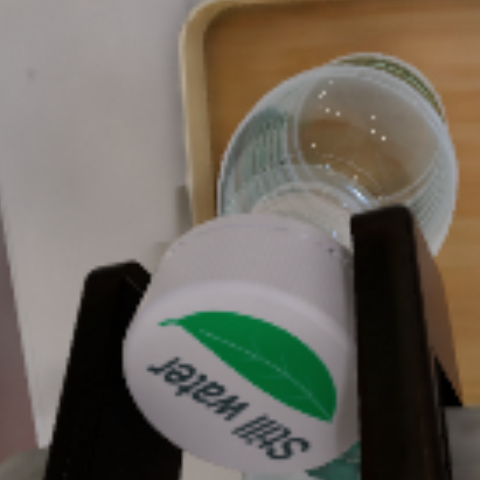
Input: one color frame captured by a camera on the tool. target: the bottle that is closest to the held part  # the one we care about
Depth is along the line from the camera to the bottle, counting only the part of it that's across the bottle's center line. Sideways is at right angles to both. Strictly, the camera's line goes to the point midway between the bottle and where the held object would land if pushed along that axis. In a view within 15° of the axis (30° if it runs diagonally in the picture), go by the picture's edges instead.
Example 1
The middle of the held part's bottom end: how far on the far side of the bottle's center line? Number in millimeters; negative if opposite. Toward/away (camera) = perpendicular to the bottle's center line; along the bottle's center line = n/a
-3.8
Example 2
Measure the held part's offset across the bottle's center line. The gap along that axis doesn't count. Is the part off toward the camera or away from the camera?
toward the camera
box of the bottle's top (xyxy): [215, 211, 362, 350]
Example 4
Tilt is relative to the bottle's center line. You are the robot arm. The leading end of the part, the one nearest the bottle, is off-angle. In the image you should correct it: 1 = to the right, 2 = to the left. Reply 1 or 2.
1
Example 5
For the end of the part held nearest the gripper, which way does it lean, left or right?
right
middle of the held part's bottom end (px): (265, 314)
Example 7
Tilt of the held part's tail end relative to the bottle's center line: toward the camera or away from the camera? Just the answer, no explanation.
away
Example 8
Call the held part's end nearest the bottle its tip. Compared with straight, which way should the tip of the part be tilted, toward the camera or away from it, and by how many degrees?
Away from the camera, 12°
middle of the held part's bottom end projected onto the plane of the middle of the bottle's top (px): (293, 263)
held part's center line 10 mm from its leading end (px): (251, 361)
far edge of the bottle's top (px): (256, 341)
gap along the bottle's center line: 22.3 mm
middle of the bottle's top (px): (287, 283)
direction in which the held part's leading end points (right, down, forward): [0.22, -0.54, 0.81]
